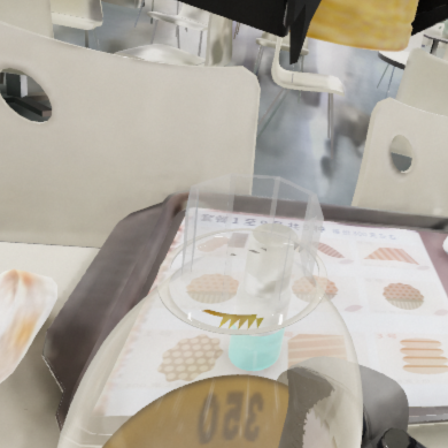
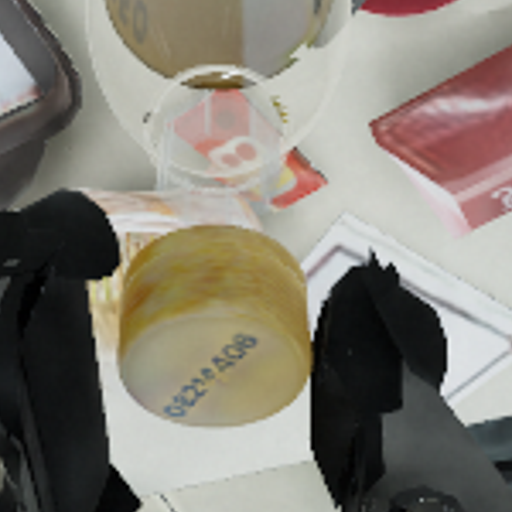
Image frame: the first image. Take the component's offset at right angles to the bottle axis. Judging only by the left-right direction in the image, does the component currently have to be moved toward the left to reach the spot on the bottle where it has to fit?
Yes
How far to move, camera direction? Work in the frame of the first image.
1.6 mm away from the camera.
